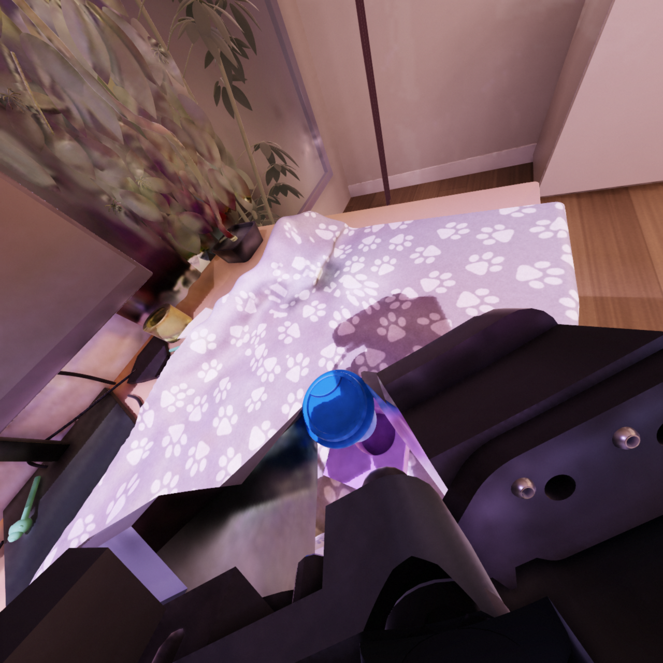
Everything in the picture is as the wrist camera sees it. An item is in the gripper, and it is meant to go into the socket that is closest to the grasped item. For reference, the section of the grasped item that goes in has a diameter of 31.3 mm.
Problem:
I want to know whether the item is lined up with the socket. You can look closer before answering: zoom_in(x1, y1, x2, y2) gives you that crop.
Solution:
zoom_in(320, 380, 420, 480)
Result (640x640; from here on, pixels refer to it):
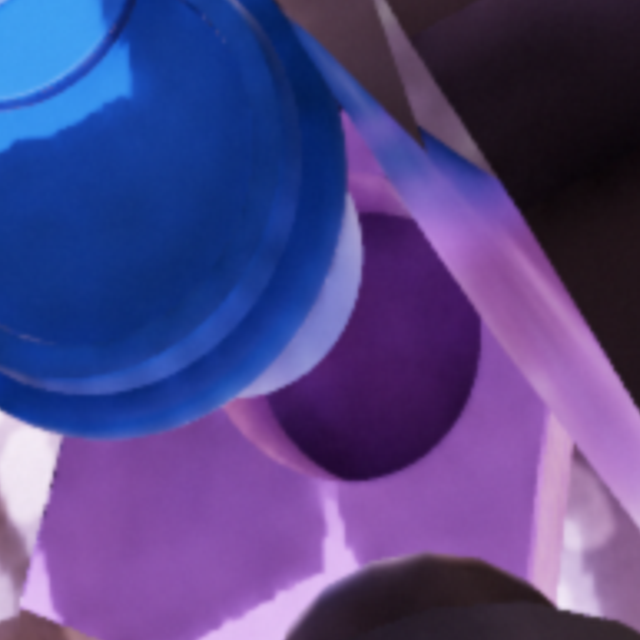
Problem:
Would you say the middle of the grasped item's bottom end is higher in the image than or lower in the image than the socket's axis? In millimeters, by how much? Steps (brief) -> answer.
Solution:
Leading end at (232, 250), socket at (332, 315)
Gap along the axis ≈ 25.0 mm
Pushed straight in, it lands at (289, 287)
Its miss has a component of 30.4 px up in the image
Scale that way ≈ 9.42 px/mm
Offset = 30.4 / 9.42 = 3.2 mm
=> higher, 3.2 mm
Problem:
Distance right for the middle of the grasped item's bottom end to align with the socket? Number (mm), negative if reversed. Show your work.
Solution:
Leading end at (232, 250), socket at (332, 315)
Gap along the axis ≈ 25.0 mm
Pushed straight in, it lands at (289, 287)
Its miss has a component of 40.9 px left
Scale that way ≈ 8.5 px/mm
Offset = 40.9 / 8.5 = 4.8 mm
=> 4.8
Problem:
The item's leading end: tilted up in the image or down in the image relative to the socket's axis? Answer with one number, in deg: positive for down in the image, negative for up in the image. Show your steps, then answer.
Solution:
Leading end at (232, 250)
30 mm back along its center line: (137, 186)
If it were straight, that would be at (138, 188)
The difference has a component of 2.5 px up in the image
At about 12.28 px/mm, that's 2.5 / 12.28 = 0.2 mm
Its back end leans asin(0.2 / 30) = 0° that way
=> 0
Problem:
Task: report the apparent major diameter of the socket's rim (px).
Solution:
315 px
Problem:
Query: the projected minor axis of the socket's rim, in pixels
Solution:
281 px
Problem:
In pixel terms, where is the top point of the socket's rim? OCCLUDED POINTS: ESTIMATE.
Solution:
(318, 167)
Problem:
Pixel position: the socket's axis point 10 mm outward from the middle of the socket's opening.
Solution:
(313, 303)
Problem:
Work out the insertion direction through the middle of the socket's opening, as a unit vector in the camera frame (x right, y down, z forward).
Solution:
[0.36, 0.51, 0.78]
